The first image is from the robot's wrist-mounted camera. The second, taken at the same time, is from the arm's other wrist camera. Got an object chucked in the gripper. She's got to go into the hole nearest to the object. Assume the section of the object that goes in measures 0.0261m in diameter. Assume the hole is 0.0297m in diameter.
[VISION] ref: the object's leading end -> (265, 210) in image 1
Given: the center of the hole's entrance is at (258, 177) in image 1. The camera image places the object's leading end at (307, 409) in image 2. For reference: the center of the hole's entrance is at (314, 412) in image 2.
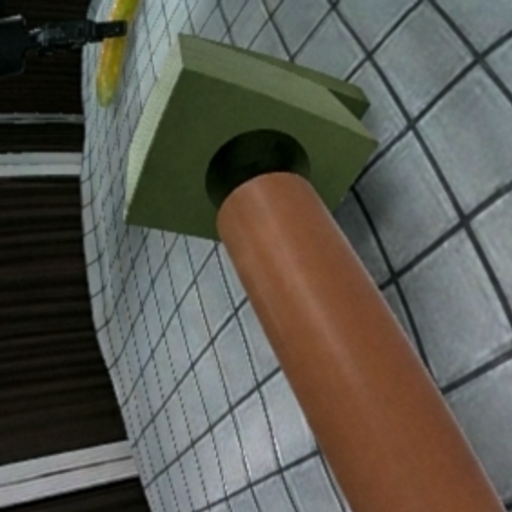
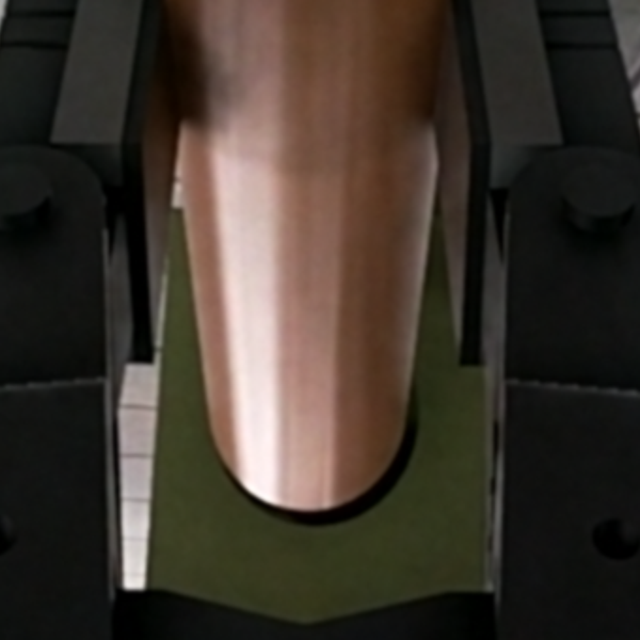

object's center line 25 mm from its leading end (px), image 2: (308, 343)

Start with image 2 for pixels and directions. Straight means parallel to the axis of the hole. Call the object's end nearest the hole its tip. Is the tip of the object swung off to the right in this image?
No.
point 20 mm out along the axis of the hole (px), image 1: (272, 212)
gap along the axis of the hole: 17.5 mm
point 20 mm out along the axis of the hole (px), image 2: (295, 399)

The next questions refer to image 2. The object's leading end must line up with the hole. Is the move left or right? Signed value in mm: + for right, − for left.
-1.2

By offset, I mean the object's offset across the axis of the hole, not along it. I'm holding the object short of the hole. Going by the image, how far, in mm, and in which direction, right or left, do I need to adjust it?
1.2 mm, left
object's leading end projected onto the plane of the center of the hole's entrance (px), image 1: (253, 180)

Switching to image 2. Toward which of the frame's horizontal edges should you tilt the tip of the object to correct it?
Toward the top edge

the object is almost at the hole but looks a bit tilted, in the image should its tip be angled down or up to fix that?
its tip should be angled up.

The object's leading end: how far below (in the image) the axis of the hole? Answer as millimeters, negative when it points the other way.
1.0

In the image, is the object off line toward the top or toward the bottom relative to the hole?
Toward the bottom
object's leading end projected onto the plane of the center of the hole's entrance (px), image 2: (322, 419)
